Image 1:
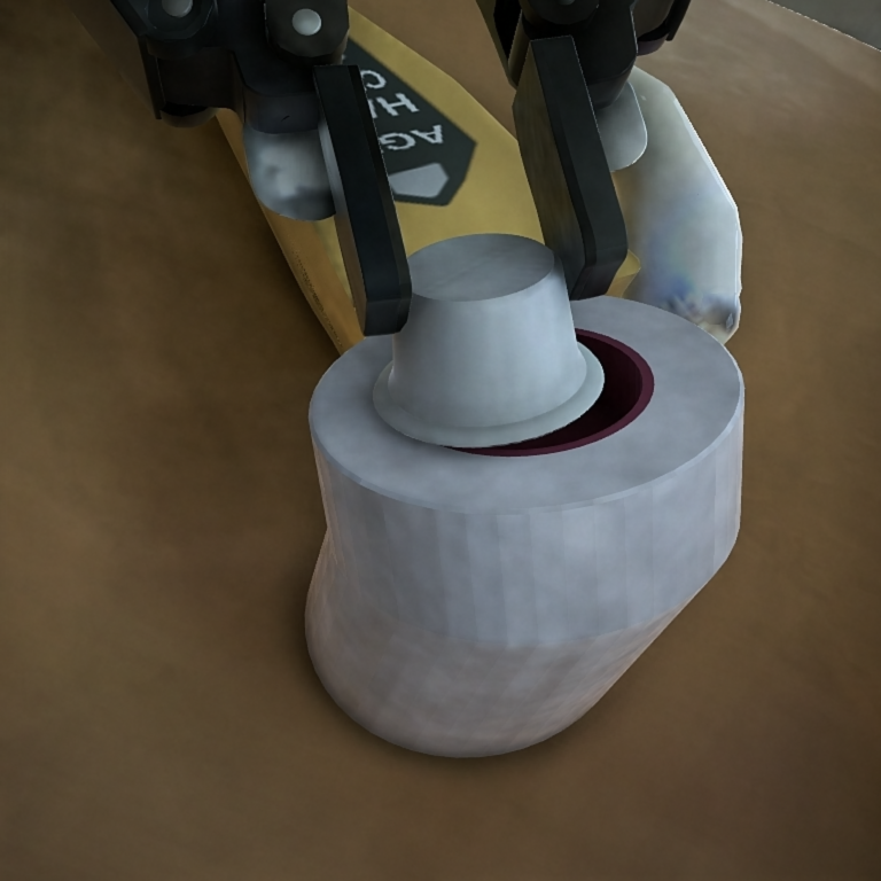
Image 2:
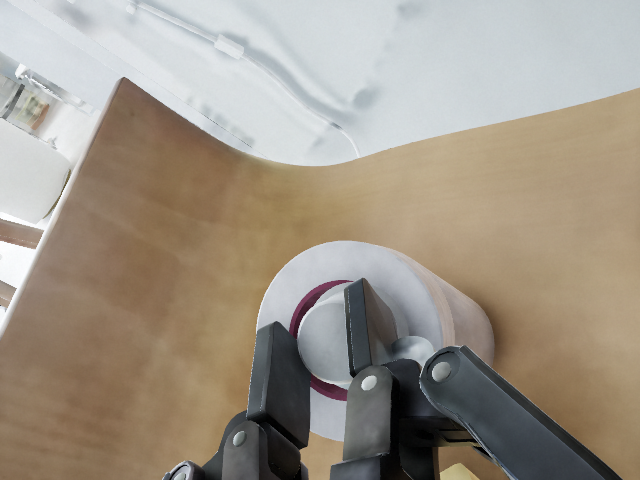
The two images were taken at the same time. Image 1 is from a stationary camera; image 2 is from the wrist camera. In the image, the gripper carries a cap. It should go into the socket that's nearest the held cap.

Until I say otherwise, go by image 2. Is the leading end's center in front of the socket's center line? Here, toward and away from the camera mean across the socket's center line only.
Yes
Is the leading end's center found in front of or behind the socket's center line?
In front
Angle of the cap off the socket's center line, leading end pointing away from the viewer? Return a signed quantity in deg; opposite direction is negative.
1
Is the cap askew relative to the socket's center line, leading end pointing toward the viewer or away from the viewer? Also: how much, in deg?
1° away
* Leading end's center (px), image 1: (487, 386)
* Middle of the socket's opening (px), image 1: (522, 385)
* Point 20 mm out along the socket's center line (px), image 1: (514, 277)
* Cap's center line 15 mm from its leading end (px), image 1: (479, 306)
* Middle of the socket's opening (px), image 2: (342, 339)
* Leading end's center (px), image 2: (356, 335)
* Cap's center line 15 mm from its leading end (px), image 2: (342, 339)
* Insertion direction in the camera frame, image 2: [0.39, 0.07, 0.92]
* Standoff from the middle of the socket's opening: 1 mm
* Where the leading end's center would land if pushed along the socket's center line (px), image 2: (356, 335)
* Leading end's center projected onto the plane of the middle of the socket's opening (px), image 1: (488, 390)
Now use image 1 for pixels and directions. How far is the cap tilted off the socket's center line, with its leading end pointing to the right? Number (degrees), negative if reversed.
1
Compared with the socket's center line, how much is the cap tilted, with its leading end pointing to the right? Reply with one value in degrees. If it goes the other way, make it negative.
1
